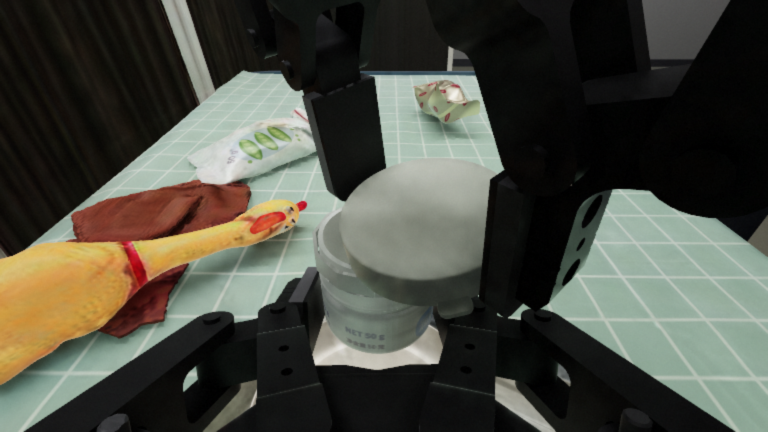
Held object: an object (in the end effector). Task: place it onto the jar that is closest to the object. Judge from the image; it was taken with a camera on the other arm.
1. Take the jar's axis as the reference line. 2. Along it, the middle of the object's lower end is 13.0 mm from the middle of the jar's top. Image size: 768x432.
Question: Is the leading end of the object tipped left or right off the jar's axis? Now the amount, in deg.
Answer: Right, 9 degrees
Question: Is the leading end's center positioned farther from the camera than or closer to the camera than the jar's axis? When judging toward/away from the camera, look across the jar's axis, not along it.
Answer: Closer
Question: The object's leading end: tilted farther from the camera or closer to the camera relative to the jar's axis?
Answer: Farther
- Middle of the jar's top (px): (378,230)
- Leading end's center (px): (430,239)
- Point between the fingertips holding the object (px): (422,222)
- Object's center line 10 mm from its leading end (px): (428,215)
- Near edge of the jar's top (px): (372,273)
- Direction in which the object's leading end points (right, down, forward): [0.16, 0.73, 0.66]
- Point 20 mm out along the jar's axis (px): (378,185)
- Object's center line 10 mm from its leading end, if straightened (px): (433,212)
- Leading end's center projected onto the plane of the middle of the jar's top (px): (427,269)
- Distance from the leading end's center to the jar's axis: 26.9 mm
